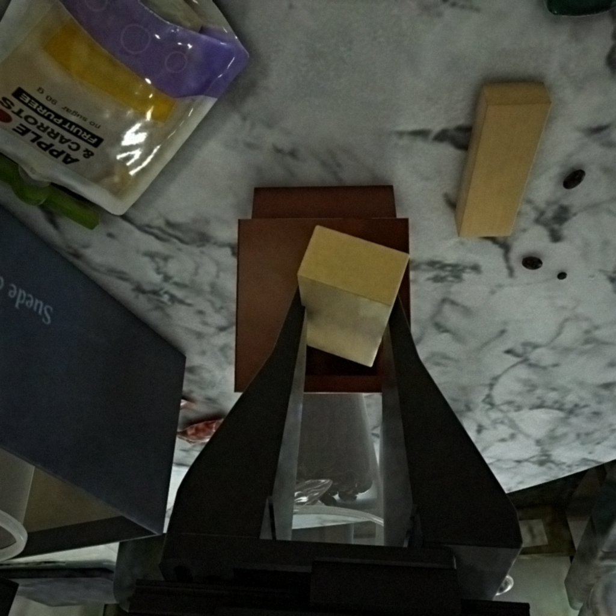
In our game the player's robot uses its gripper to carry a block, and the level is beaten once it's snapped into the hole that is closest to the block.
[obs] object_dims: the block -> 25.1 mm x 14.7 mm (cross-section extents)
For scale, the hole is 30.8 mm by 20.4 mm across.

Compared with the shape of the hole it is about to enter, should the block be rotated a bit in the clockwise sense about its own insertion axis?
No

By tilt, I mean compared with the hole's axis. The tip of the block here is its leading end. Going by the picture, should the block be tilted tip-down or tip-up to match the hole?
tip-up

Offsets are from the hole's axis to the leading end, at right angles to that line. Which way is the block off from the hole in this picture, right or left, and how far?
Right, 1.5 mm

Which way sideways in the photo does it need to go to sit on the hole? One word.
left

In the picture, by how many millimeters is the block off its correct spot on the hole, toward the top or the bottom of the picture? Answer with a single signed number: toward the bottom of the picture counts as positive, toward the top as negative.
-3.3 mm

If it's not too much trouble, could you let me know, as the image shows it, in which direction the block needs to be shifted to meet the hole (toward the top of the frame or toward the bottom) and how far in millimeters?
Toward the bottom of the frame, 3.3 mm

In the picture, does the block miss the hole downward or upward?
It misses upward in the picture.

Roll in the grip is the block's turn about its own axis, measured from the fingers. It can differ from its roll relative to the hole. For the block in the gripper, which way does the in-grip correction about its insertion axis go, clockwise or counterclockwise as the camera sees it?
counterclockwise

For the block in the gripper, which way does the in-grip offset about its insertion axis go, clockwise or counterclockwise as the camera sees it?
clockwise
